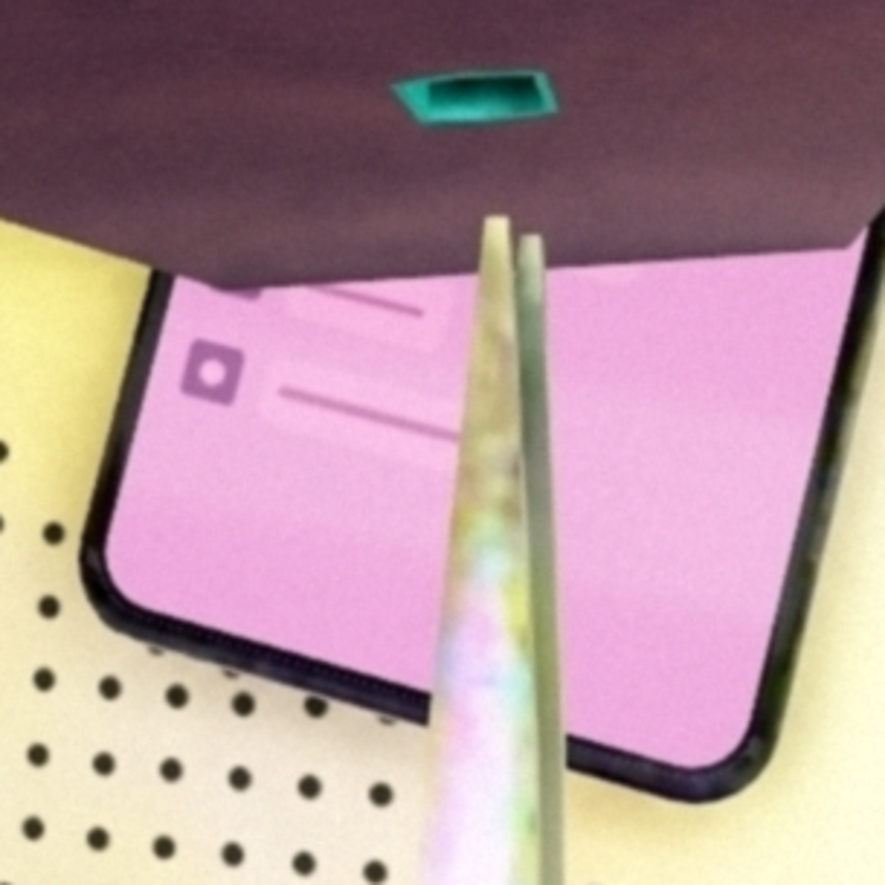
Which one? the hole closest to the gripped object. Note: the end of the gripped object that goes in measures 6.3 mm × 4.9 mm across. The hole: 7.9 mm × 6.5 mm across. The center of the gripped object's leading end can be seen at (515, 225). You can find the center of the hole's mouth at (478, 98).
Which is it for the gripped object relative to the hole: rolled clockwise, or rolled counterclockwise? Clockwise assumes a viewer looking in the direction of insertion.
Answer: Counterclockwise
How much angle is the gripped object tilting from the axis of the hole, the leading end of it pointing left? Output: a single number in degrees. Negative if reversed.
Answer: -5
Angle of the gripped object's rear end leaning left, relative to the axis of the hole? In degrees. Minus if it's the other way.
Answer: 5
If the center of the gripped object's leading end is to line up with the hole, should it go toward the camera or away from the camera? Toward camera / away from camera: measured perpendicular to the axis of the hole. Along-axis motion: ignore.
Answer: Toward
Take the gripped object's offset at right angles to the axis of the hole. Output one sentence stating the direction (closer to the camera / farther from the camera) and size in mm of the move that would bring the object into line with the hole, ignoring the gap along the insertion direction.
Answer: Move it 6.6 mm closer to the camera.
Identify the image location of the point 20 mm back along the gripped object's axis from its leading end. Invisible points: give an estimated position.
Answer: (501, 581)
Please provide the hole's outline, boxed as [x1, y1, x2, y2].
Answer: [403, 75, 547, 119]
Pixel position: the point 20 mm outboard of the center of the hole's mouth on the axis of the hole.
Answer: (497, 485)
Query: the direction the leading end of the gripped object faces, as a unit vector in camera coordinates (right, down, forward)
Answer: [0.04, -1.00, 0.07]
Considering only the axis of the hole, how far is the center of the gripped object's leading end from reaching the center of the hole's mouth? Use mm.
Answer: 5.6 mm
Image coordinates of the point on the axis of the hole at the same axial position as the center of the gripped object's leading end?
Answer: (483, 205)
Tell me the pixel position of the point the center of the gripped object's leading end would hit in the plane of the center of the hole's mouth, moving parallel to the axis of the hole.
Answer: (510, 127)
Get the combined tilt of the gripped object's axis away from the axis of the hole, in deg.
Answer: 5
